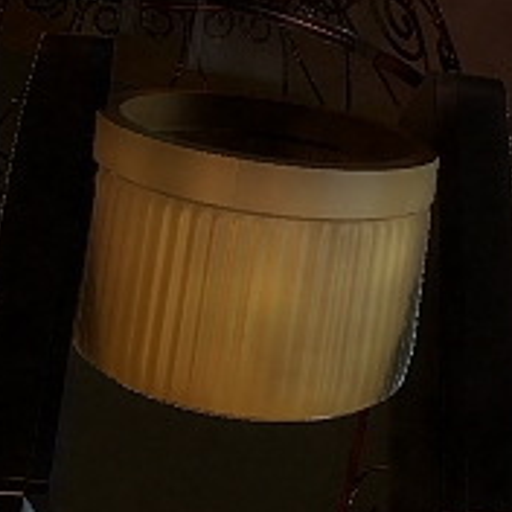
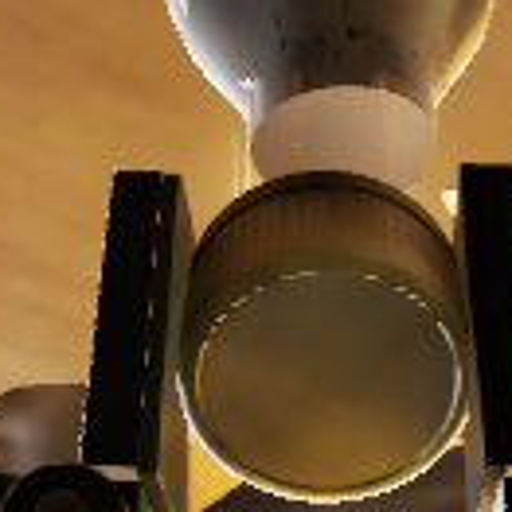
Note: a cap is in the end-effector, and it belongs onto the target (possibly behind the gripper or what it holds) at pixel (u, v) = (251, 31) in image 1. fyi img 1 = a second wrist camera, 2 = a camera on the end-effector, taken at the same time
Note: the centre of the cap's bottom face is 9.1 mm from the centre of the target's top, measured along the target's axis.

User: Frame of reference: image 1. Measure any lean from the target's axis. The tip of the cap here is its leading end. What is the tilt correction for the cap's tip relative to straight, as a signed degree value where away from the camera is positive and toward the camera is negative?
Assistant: +29°
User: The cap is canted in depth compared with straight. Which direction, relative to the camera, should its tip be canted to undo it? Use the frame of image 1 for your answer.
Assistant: Away from the camera
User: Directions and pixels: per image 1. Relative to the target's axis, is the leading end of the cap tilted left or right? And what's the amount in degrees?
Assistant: right, 2°
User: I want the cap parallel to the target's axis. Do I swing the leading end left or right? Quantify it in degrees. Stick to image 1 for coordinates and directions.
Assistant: left, 2°
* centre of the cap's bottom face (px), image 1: [268, 124]
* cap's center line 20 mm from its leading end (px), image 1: [238, 343]
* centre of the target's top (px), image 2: [341, 236]
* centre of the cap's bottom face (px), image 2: [323, 297]
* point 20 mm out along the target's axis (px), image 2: [350, 373]
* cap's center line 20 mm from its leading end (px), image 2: [327, 384]
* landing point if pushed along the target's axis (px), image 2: [320, 238]
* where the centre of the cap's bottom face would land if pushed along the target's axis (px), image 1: [277, 34]
